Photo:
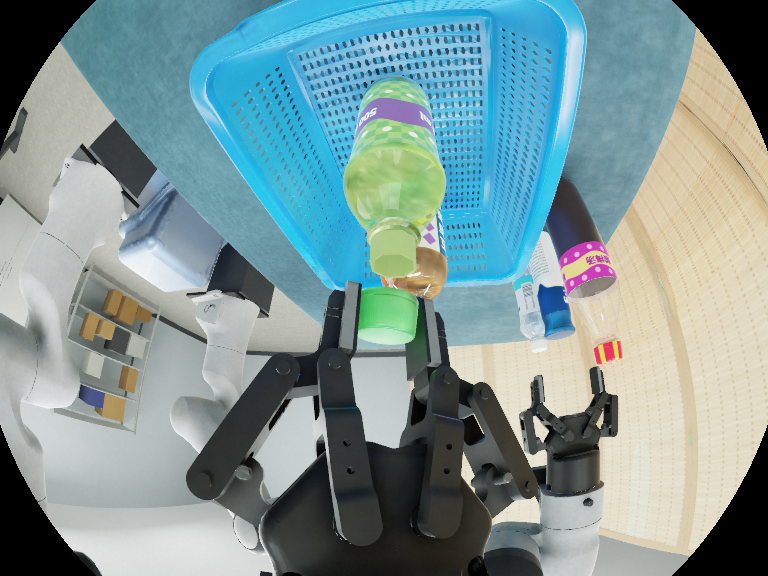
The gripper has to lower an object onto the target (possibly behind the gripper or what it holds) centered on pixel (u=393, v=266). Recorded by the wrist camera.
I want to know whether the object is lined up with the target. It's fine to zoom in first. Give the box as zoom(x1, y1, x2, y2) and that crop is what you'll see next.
zoom(340, 230, 460, 350)
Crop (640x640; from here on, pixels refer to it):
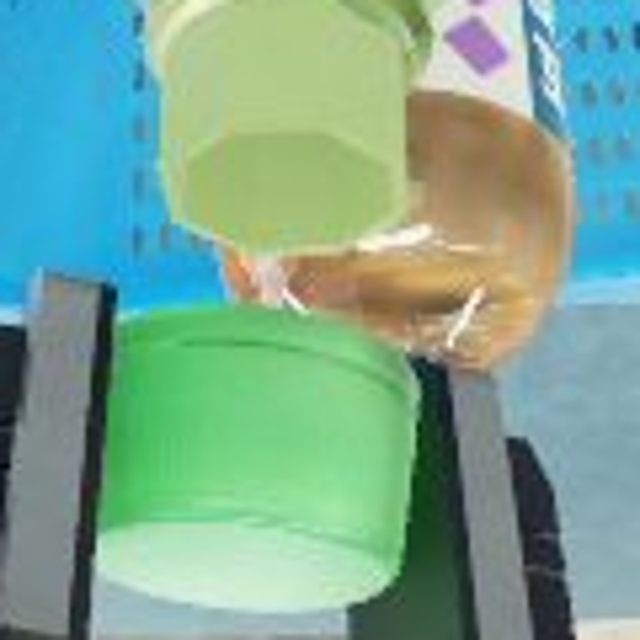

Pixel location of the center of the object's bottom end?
(251, 377)

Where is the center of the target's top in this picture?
(285, 194)

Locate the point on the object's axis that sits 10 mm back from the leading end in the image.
(241, 479)

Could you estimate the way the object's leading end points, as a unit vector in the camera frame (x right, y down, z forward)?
[0.10, -0.89, 0.45]

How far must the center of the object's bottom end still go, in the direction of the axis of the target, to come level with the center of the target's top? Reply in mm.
18.6 mm

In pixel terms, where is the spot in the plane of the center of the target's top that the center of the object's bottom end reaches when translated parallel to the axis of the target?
(257, 205)

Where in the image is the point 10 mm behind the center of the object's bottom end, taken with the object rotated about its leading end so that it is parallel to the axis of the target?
(248, 479)

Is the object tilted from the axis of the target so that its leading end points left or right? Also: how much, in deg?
3° right

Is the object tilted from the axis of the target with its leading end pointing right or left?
Right

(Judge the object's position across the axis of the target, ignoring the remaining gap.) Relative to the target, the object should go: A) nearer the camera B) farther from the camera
A
